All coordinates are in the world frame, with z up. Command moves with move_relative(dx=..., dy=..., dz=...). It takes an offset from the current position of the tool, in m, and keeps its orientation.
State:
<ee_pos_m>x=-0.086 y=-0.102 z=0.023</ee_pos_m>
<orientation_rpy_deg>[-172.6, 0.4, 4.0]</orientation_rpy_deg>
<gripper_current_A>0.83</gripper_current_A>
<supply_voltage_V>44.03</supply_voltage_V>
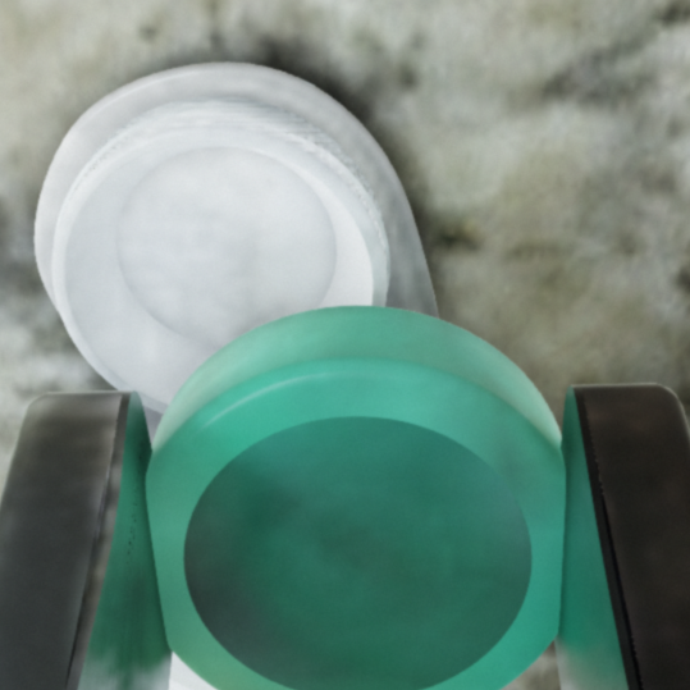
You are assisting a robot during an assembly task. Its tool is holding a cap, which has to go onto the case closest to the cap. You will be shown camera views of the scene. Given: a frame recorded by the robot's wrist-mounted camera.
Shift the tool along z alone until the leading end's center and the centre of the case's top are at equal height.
move_relative(dx=0.000, dy=0.000, dz=-0.016)
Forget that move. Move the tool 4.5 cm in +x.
move_relative(dx=0.045, dy=0.000, dz=0.000)
